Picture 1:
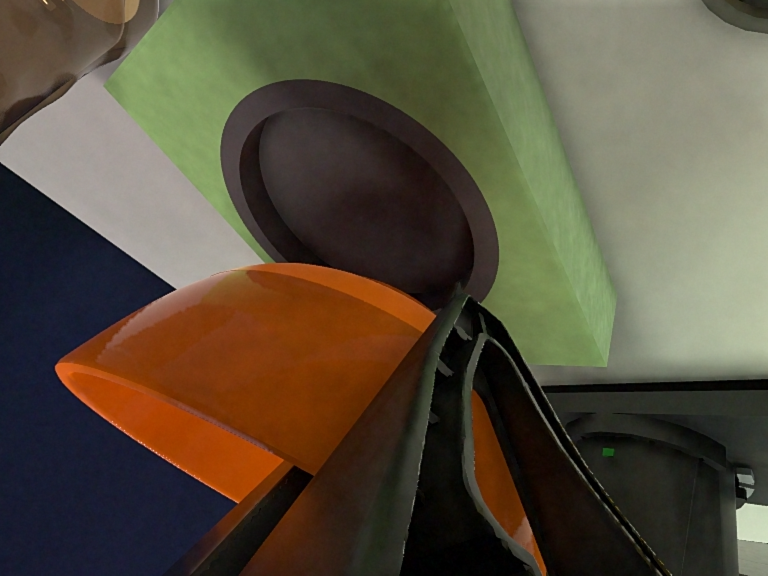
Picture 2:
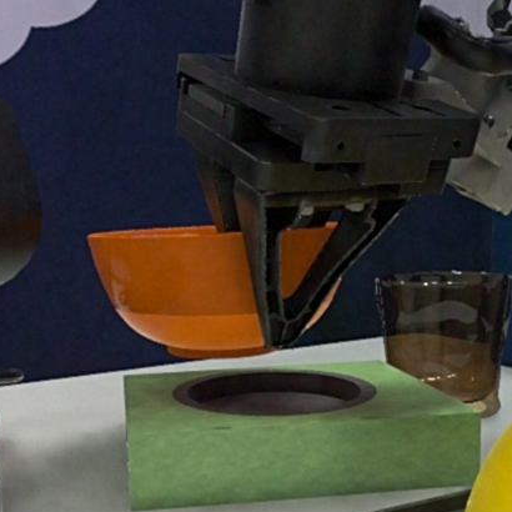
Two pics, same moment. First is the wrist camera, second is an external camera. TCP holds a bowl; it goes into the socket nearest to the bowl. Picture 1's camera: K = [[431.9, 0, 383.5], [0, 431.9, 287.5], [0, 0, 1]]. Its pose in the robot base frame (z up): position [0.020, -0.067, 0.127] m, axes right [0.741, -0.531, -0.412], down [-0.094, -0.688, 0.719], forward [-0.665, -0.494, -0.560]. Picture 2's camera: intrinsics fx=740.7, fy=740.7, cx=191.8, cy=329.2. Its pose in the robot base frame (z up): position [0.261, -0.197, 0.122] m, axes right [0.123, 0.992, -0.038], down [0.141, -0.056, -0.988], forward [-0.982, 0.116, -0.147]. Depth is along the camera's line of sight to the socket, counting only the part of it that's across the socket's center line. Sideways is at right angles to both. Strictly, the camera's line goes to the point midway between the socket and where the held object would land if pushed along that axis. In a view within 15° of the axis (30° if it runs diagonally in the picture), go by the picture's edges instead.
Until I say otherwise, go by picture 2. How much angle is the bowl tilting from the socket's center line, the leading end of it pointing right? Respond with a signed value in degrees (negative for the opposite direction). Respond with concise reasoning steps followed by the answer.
Leading end at [224, 347]
50 mm back along its center line: [220, 238]
If it were straight, that would be at [220, 238]
The difference has a component of 0.5 px left
At about 2.22 px/mm, that's 0.5 / 2.22 = 0.2 mm
Its rear end leans asin(0.2 / 50) = 0° that way
So: 0
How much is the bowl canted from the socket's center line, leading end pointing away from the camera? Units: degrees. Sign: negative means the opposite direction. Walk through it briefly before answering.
If it were straight, the bowl would be seen about 80° from end-on
It's seen about 79° from end-on
Its rear end leans 80 - 79 = 1° toward the camera, so its leading end points away from the camera
So: +1
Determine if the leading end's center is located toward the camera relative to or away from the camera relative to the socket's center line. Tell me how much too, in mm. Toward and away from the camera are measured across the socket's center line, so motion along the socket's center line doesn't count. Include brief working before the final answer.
Picture 2: leading end at [224, 347], socket at [273, 389]
Picture 1: leading end at [378, 333], socket at [349, 230]
Let g be the gap along the axis, d the offset away from picture 2's camera, and s the offset to the right in picture 2
s ≈ -22.3 mm
In picture 2 it looks 19.5 mm out along the axis: 0.97 g + 0.23 d + 0.01 s = 19.5
In picture 1 it looks 25.4 mm across the axis (right is positive): -0.62 d - 0.79 s = 25.4
Solving: g = 23.3 mm, d = -12.6 mm
So: 12.6 mm toward
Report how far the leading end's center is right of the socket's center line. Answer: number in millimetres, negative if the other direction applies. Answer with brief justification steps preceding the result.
Leading end at [224, 347], socket at [273, 389]
Gap along the axis ≈ 23.2 mm
Pushed straight in, it lands at [226, 396]
Its miss has a component of 47.2 px left
Scale that way ≈ 2.12 px/mm
Offset = 47.2 / 2.12 = 22.3 mm
So: -22.3
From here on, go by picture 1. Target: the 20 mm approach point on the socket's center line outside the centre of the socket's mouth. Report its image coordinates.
[319, 273]
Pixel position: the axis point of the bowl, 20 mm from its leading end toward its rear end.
[350, 388]
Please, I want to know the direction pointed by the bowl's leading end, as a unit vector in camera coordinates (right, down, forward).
[0.40, -0.72, 0.56]
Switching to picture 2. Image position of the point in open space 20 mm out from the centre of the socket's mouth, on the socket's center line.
[272, 348]
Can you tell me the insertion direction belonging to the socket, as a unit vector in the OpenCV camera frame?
[0.04, 0.99, 0.15]
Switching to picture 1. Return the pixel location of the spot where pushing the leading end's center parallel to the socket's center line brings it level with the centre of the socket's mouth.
[407, 280]
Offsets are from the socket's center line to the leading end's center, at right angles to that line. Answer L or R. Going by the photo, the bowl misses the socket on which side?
R
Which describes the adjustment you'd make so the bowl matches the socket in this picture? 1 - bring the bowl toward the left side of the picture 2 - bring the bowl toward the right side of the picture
1
